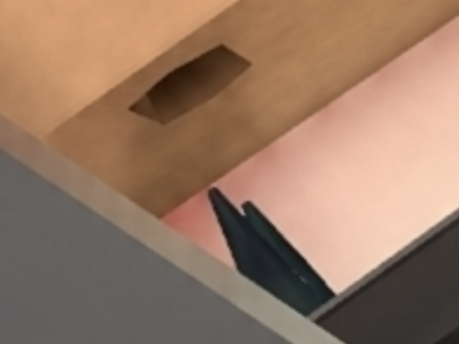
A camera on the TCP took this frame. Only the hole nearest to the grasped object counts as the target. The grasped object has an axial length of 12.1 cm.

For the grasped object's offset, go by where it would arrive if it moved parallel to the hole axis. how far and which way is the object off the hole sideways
2.4 mm left
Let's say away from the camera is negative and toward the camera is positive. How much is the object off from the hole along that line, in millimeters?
+2.9 mm
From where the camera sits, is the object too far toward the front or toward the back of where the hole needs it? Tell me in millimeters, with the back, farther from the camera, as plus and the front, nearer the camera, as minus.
-2.9 mm
